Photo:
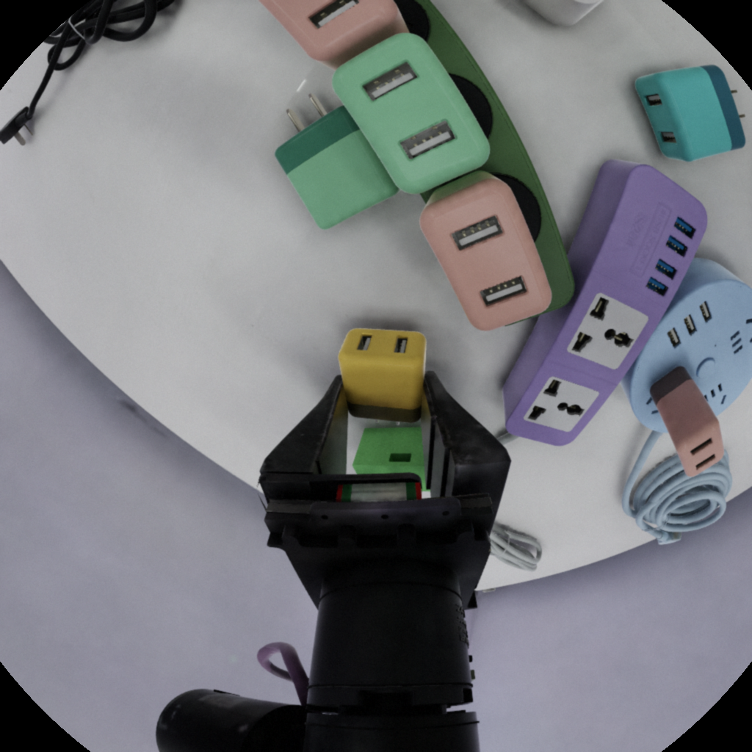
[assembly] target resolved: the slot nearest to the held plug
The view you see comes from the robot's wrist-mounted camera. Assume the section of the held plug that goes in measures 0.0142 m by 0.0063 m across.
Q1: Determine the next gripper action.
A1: Swing the held plug's rear end 9.2 degrees left and 9.4 degrees away from the camera, pivoting on its leading end. Then guide it straight in.
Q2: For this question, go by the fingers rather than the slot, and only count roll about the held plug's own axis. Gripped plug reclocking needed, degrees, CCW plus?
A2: +10.8°
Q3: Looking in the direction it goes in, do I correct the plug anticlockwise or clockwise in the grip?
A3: anticlockwise
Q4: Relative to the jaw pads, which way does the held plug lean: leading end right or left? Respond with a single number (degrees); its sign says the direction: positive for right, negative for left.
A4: 0.0
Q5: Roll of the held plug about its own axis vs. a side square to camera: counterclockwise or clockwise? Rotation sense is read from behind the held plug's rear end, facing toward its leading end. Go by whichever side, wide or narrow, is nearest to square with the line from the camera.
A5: Clockwise
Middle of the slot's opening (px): (400,457)
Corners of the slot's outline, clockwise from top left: (390,453), (411,453), (410,461), (388,461)
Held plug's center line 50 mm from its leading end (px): (383,360)
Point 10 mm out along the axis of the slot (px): (397,448)
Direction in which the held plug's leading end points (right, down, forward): [0.07, 0.72, 0.69]
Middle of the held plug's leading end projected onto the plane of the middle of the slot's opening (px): (400,457)
